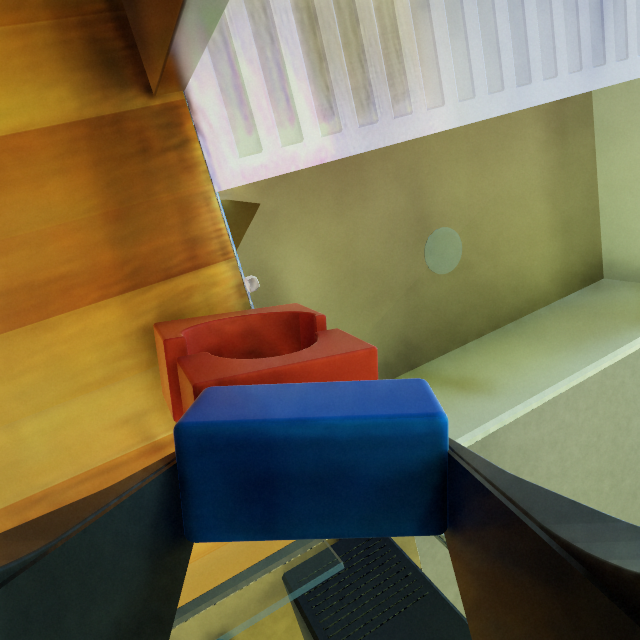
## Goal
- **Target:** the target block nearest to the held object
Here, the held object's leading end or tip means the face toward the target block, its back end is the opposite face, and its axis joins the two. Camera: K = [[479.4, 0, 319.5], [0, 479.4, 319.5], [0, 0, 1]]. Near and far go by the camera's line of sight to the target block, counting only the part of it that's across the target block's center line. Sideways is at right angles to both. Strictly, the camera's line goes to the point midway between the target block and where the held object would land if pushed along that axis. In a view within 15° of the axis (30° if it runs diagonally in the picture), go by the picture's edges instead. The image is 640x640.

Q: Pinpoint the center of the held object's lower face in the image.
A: x=317, y=430

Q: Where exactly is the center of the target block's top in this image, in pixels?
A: x=297, y=409

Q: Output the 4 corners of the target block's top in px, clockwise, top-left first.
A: x=192, y=384, x=379, y=346, x=382, y=430, x=204, y=480

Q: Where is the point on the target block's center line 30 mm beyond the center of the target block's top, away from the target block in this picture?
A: x=341, y=451

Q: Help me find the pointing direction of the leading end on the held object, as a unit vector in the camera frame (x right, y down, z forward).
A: [0.02, -0.18, 0.98]

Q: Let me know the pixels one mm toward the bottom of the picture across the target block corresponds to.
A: 3.3

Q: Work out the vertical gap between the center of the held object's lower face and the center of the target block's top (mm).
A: 16

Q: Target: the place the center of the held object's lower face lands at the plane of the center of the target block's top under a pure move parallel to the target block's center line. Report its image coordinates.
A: x=294, y=409

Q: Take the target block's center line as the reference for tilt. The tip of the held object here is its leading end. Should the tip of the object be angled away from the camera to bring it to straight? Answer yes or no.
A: no

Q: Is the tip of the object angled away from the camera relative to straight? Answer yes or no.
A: yes

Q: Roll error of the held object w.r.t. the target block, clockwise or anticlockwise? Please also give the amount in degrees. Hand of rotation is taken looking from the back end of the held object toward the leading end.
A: 1 degree clockwise

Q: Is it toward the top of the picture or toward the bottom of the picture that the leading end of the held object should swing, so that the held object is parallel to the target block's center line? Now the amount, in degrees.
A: 18 degrees down

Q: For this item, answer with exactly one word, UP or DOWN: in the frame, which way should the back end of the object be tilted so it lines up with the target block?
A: UP
